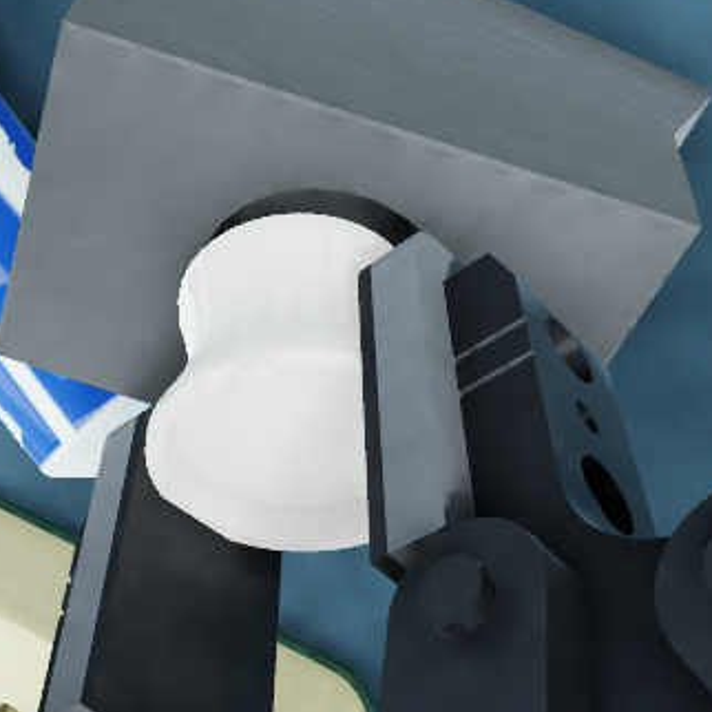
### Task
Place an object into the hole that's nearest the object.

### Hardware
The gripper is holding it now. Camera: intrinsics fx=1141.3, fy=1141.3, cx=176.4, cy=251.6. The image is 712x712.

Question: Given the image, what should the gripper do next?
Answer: Tilt the object's back end 8° to the left and 5° nearer to the camera, pivoting on its leading end. Shift the object 2 mm to the right. Then push it straight in.

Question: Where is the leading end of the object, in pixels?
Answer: (297, 304)

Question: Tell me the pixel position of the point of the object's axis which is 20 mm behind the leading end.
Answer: (301, 445)

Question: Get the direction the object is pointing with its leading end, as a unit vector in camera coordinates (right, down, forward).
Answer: [0.06, -0.66, 0.75]

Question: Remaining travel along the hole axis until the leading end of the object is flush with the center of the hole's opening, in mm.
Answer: 3 mm

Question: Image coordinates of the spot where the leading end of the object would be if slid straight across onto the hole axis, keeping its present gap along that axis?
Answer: (317, 312)

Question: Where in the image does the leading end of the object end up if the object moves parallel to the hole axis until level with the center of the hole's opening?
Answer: (300, 286)
